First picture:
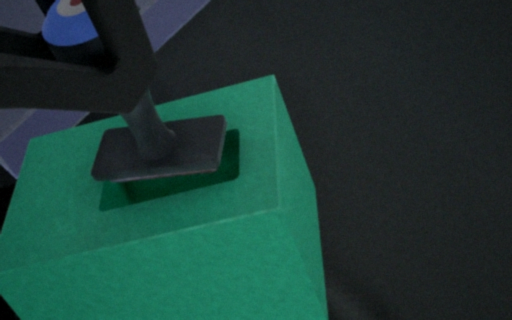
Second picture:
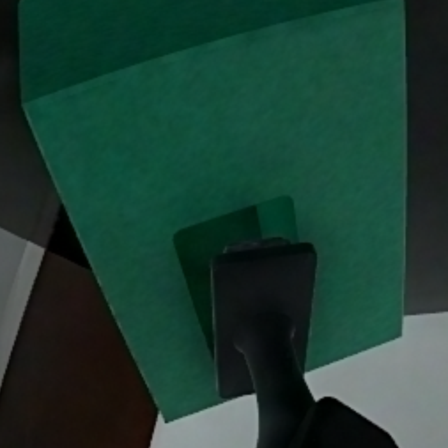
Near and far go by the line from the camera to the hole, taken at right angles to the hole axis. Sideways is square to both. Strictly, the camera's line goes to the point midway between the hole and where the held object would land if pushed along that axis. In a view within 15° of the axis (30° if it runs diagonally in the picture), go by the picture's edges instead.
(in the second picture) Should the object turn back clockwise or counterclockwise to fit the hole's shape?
counterclockwise
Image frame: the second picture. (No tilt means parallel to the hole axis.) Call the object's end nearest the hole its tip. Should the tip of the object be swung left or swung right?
It should be swung left.
